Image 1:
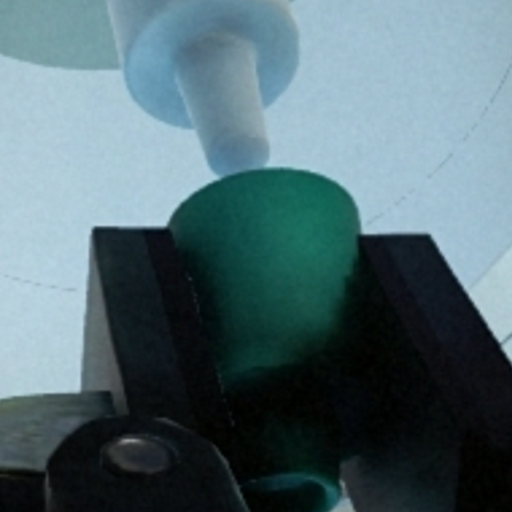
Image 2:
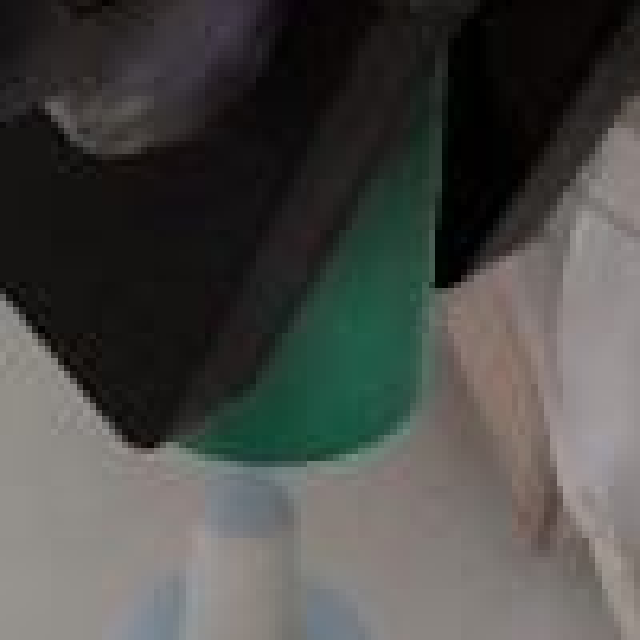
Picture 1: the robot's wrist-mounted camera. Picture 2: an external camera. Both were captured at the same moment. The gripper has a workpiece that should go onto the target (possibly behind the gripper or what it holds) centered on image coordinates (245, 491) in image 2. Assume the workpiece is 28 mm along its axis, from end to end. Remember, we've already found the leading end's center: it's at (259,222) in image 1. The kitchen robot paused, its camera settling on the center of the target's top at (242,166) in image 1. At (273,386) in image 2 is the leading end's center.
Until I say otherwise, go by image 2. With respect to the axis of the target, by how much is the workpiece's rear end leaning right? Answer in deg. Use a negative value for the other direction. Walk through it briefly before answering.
Leading end at (273,386)
10 mm back along its center line: (268,222)
If it were straight, that would be at (279,247)
The difference has a component of 12.0 px left
At about 18.8 px/mm, that's 12.0 / 18.8 = 0.6 mm
Its rear end leans asin(0.6 / 10) = 3° that way, so its leading end points right
=> -3

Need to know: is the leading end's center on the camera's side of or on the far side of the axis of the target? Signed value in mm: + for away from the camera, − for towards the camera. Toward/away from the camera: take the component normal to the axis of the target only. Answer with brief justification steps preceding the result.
Image 2: leading end at (273,386), target at (245,491)
Image 1: leading end at (259,222), target at (242,166)
Let g be the gap along the axis, d the offset away from image 2's camera, and s the offset to the right in image 2
s ≈ 1.4 mm
In image 2 it looks 5.9 mm out along the axis: 0.69 g + 0.72 d - 0.01 s = 5.9
In image 1 it looks 0.0 mm across the axis (right is positive): -0.9 d - 0.43 s = 0.0
Solving: g = 9.3 mm, d = -0.7 mm
=> -0.7

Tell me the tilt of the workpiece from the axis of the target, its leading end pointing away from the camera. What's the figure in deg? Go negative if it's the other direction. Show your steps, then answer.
Leading end at (273,386)
10 mm back along its center line: (268,222)
If it were straight, that would be at (279,247)
The difference has a component of 28.7 px away from the camera
At about 12.53 px/mm, that's 28.7 / 12.53 = 2.3 mm
Its rear end leans asin(2.3 / 10) = 13° that way, so its leading end points towards the camera
=> -13
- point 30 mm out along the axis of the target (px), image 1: (314,408)
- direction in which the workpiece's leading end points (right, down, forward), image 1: [0.04, -0.77, 0.63]
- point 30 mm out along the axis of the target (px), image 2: (258,67)
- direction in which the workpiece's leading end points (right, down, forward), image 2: [-0.04, 0.74, 0.67]
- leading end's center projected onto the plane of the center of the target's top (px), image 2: (269,500)
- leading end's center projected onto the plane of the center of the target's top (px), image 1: (238,154)

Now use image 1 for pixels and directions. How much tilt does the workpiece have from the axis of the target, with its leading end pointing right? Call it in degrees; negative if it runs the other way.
+10

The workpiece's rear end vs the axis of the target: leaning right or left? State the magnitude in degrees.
10° left
